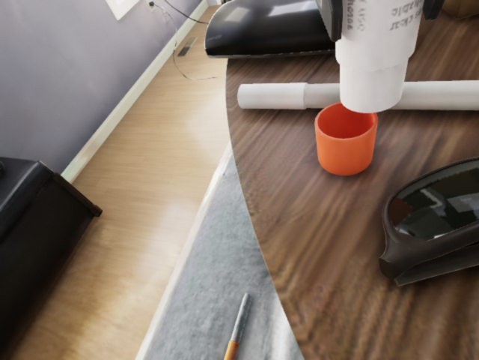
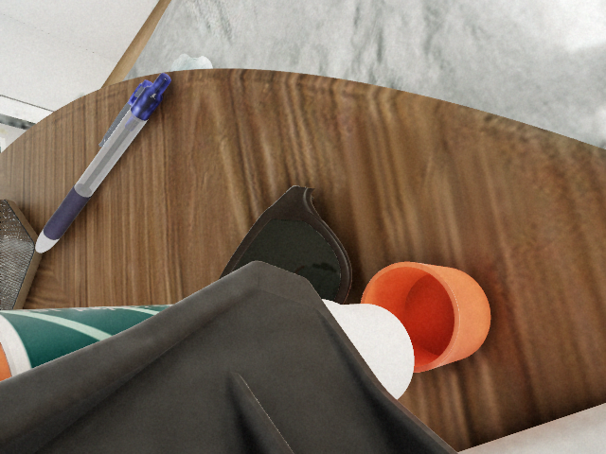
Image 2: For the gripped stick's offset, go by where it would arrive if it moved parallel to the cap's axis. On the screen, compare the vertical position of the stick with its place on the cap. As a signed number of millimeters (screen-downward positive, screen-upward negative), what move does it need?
-8 mm
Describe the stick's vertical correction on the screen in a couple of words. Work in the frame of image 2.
Move it up
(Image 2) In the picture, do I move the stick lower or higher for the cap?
Move it higher in the picture.
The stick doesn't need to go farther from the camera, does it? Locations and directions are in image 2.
No, it doesn't.
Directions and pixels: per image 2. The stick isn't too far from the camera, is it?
Yes, it is.
